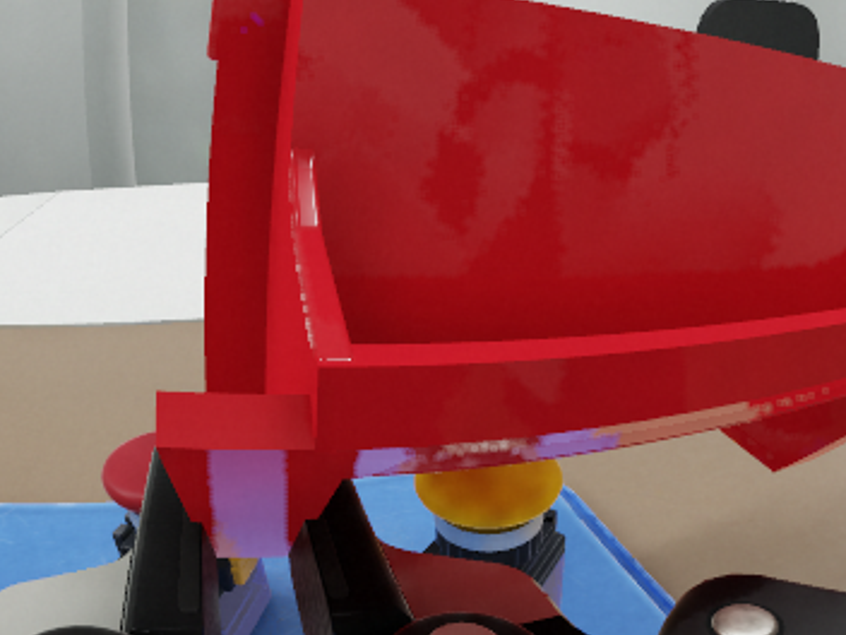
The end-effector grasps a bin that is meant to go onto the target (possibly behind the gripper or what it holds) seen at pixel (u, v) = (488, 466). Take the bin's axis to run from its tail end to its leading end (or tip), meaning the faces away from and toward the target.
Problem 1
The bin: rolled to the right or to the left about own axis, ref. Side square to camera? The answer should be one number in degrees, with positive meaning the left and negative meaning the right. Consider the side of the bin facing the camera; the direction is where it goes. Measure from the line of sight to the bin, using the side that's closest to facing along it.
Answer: -20.0
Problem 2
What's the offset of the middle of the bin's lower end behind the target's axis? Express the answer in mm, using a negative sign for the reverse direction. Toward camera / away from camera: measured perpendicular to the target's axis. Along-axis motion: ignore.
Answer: +1
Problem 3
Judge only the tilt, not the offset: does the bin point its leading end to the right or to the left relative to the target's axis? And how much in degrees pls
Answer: left, 7.8°
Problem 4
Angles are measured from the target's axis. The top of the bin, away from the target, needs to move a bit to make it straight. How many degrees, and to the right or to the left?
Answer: 7.8° to the left
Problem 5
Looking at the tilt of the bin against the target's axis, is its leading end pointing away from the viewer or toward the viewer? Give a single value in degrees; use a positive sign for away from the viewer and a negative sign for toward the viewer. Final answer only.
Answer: -0.2
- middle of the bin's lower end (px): x=444, y=342
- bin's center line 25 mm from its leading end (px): x=456, y=246
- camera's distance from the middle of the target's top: 18.3 cm
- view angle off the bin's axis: 65.3°
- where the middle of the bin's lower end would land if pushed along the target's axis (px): x=449, y=466
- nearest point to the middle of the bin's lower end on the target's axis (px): x=487, y=342
